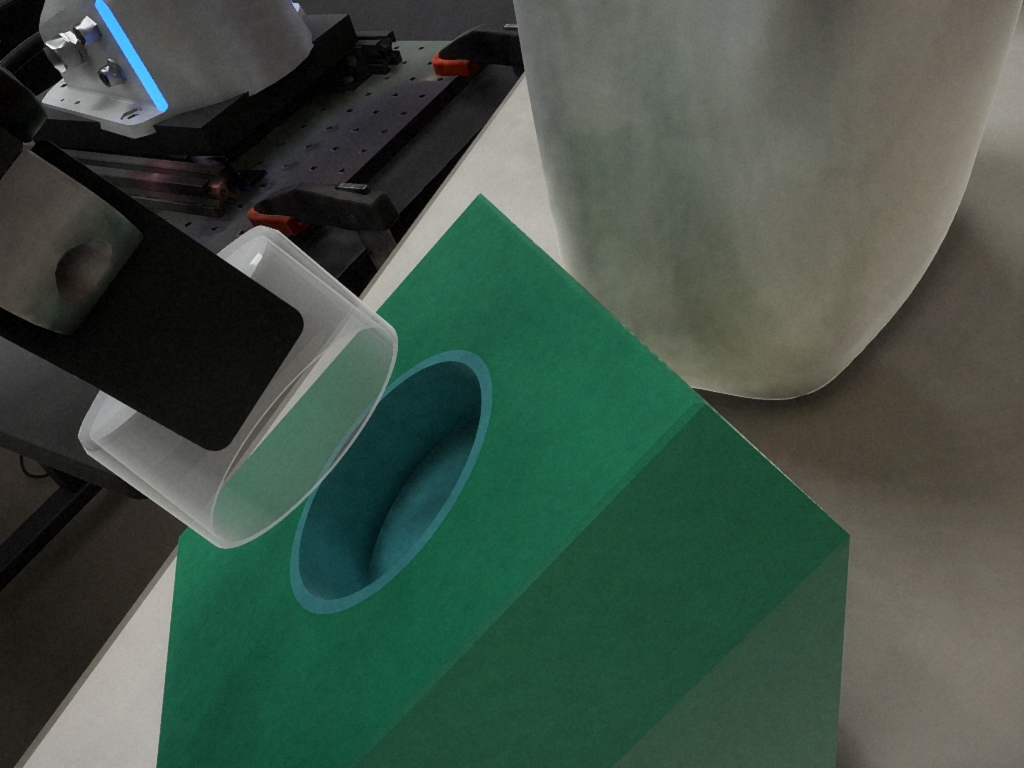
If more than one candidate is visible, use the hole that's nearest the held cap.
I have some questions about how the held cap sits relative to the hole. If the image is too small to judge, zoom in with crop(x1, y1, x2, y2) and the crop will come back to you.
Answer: crop(70, 250, 570, 750)
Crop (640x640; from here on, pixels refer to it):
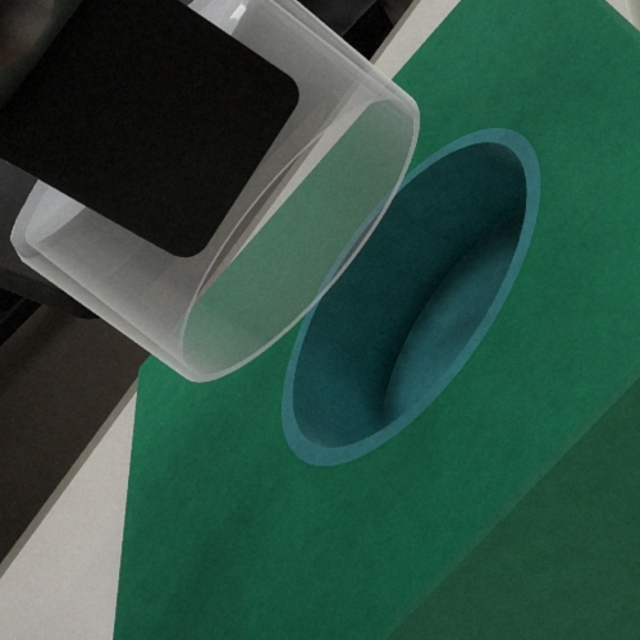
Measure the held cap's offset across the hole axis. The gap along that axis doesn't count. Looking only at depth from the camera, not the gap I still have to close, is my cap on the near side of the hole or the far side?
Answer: It's on the far side.
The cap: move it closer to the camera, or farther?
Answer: Closer
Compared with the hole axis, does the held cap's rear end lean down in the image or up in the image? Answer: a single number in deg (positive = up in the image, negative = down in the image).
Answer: 4
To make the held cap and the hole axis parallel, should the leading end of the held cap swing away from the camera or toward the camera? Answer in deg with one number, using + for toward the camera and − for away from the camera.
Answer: -1
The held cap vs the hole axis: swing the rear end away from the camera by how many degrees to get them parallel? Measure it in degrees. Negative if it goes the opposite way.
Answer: -1
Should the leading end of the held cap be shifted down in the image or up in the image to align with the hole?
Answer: up
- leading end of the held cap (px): (297, 230)
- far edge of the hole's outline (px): (347, 250)
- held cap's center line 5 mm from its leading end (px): (267, 207)
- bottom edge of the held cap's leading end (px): (181, 374)
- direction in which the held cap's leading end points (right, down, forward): [0.66, 0.61, 0.45]
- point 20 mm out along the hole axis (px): (285, 209)
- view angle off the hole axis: 65 degrees
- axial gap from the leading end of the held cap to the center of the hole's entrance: 16.6 mm
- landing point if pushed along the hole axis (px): (394, 292)
